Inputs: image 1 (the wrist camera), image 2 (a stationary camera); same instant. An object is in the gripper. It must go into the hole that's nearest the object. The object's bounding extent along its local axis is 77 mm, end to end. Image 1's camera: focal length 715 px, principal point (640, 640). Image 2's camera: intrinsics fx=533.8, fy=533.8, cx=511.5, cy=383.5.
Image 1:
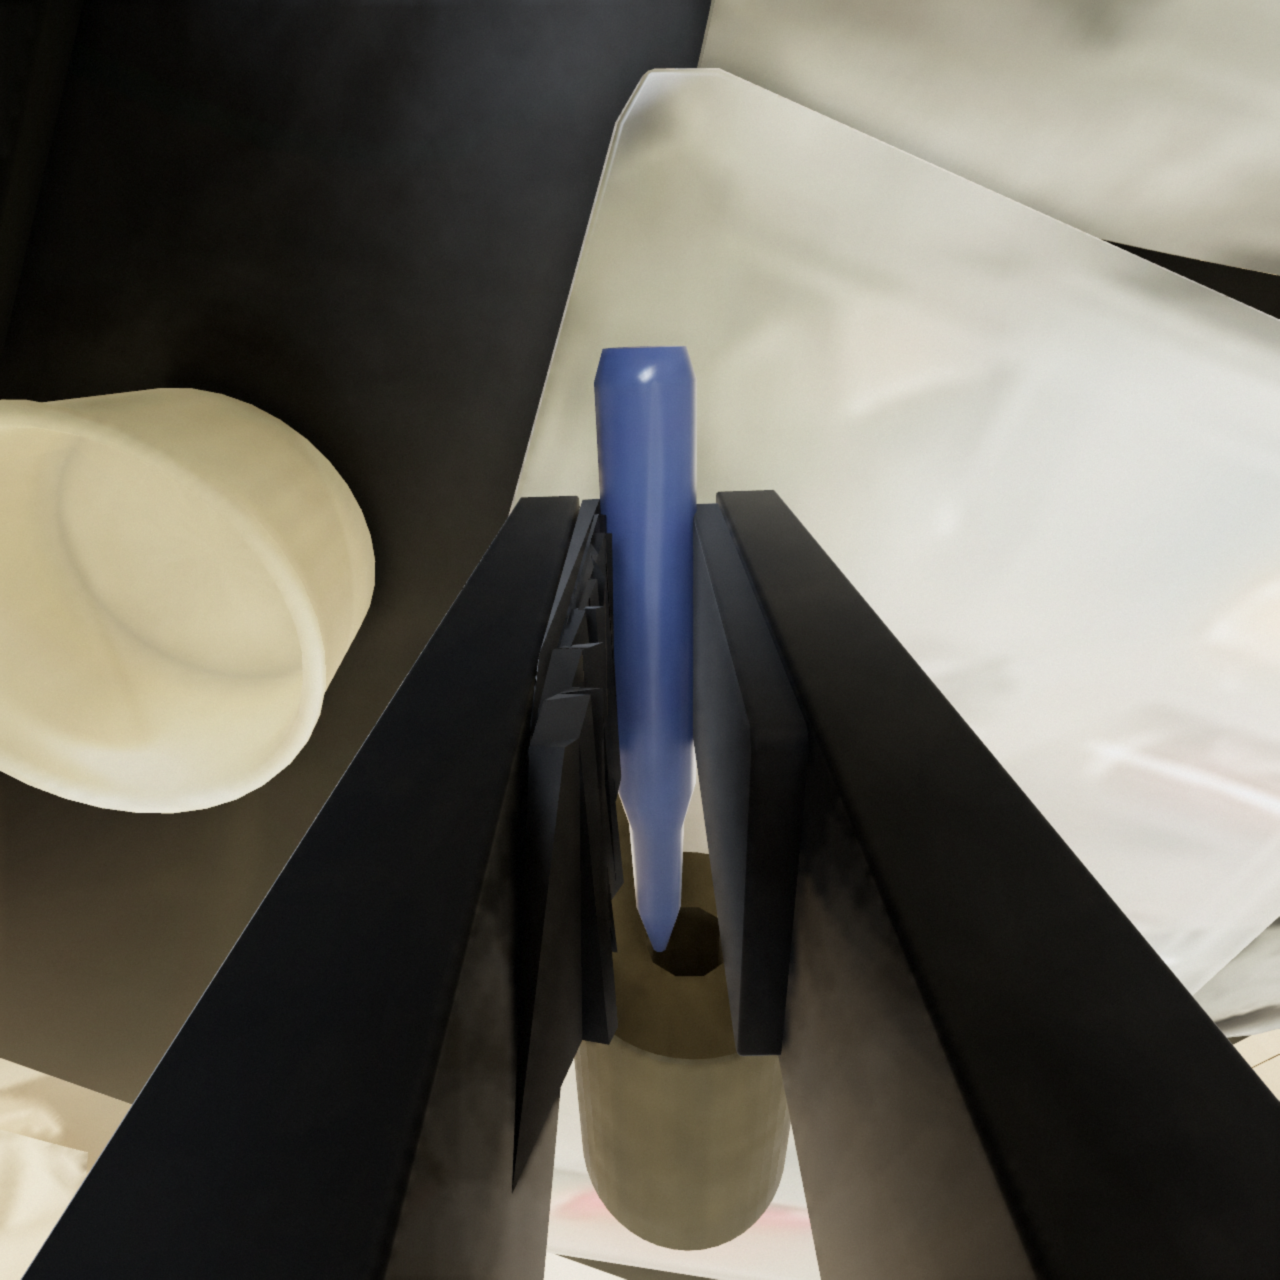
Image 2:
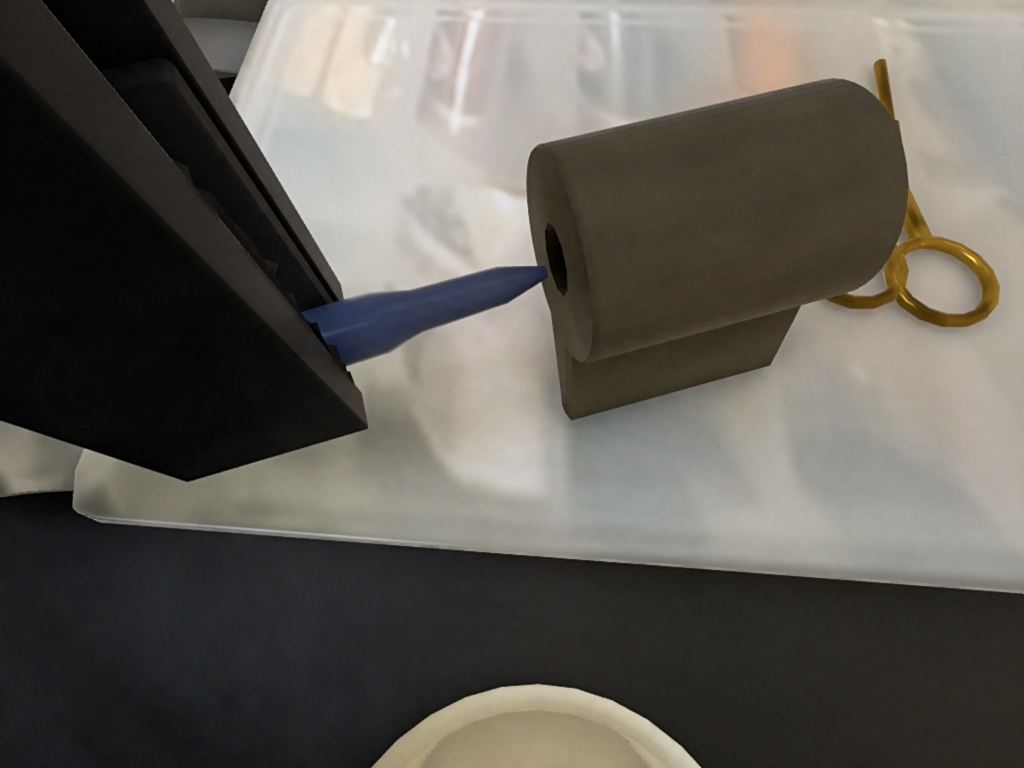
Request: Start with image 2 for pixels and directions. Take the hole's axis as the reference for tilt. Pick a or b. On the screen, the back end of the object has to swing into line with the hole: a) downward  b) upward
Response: b
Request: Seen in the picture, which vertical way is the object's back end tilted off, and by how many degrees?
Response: Down, 3°
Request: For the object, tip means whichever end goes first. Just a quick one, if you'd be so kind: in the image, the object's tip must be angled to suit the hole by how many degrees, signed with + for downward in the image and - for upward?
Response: +3°
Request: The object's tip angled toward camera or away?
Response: toward
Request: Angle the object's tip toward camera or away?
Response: away
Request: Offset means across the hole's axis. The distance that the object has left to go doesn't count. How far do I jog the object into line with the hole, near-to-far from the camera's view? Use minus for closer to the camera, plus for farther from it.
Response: +5.3 mm
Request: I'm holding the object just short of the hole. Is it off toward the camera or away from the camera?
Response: It's off toward the camera.
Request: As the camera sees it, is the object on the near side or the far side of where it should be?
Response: the near side
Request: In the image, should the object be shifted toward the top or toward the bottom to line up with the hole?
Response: Toward the top
